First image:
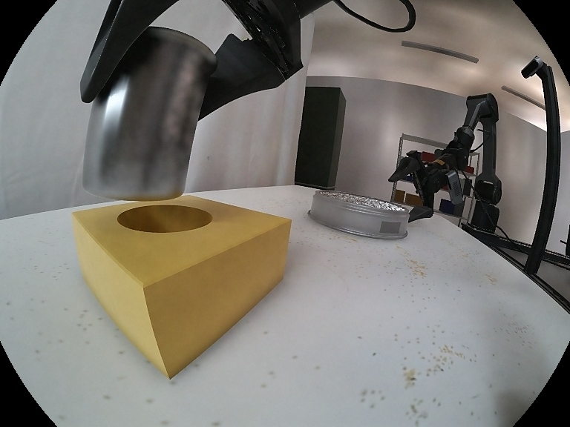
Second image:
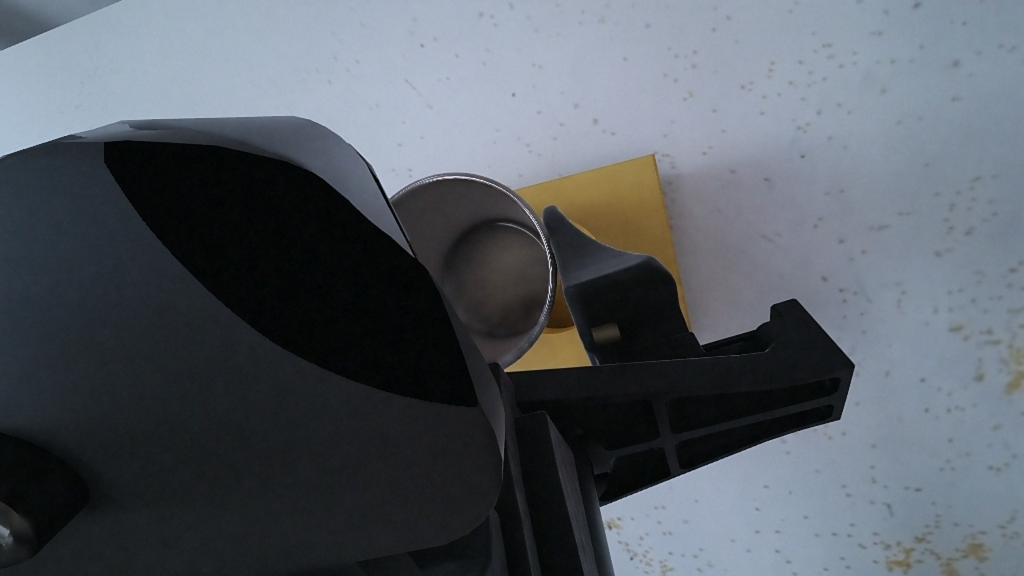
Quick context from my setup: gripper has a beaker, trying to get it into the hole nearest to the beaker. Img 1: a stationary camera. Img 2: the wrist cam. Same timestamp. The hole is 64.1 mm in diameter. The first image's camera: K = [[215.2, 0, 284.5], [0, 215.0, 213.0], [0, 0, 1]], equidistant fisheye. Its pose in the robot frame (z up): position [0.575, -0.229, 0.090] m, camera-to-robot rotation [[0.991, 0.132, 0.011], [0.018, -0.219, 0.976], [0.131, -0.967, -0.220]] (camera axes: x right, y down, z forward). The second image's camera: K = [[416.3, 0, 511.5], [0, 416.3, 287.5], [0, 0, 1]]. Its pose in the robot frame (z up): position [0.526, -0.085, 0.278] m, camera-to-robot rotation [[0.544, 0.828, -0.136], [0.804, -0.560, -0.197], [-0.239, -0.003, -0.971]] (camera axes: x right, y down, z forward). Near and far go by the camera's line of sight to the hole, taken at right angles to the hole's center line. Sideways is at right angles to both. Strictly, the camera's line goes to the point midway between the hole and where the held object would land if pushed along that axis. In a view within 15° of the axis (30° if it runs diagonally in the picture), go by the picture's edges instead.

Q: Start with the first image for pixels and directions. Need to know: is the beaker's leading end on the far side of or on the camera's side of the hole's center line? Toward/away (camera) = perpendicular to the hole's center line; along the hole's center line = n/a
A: camera's side

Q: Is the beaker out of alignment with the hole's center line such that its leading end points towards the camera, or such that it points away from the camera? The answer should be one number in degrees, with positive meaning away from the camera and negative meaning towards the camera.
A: 0

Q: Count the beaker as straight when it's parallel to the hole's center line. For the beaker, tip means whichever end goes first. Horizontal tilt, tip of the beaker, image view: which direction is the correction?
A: Right

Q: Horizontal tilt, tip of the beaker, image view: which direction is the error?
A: Left
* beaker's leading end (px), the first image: (133, 191)
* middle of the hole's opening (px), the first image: (164, 215)
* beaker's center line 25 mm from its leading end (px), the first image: (138, 147)
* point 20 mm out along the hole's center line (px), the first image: (165, 184)
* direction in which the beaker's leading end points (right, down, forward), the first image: [-0.19, 0.97, 0.18]
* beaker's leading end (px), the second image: (500, 278)
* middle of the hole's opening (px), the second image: (547, 275)
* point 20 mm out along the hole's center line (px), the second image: (541, 274)
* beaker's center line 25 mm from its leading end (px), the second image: (489, 278)
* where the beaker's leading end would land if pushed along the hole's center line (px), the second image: (508, 279)
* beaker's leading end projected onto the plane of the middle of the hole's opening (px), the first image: (133, 220)
